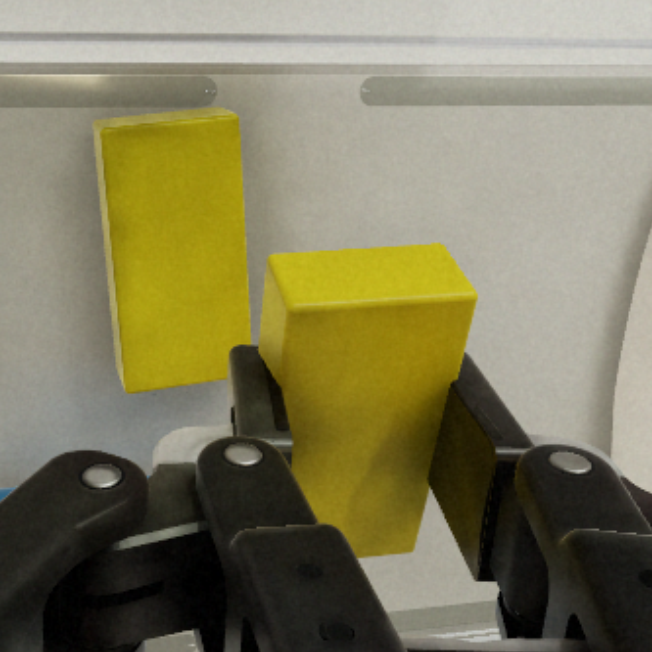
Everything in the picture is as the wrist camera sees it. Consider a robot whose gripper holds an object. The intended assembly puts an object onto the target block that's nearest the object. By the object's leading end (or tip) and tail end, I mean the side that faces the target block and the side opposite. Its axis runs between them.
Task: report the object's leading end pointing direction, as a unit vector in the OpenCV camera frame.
[-0.13, -0.55, 0.82]
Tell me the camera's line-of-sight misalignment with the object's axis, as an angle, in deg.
46
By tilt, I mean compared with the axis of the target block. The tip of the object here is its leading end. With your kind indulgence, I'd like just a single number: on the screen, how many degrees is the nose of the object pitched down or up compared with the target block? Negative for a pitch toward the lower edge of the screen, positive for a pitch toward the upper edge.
+18°
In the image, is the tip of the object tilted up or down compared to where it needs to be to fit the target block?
up
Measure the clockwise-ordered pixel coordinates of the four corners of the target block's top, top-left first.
(99,128), (241,113), (255,377), (125,397)
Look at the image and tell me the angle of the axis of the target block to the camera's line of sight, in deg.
20
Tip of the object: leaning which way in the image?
Right
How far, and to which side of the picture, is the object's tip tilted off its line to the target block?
3° to the right
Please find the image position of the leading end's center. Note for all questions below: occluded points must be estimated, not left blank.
(334,385)
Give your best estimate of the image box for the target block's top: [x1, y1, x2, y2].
[99, 113, 255, 397]
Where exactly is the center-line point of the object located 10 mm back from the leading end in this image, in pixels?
(351,425)
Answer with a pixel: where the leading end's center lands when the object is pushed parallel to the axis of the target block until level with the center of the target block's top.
(261,305)
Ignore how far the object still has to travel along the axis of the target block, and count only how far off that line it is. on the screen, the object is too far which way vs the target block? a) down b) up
a
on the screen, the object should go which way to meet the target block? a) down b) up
b
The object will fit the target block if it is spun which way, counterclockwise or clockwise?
counterclockwise
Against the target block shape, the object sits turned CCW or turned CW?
CW
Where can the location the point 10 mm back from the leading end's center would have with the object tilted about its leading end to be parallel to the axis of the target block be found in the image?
(355,409)
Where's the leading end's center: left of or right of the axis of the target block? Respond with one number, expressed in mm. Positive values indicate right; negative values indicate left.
18.2
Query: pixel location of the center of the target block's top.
(181,259)
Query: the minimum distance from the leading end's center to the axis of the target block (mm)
21.6
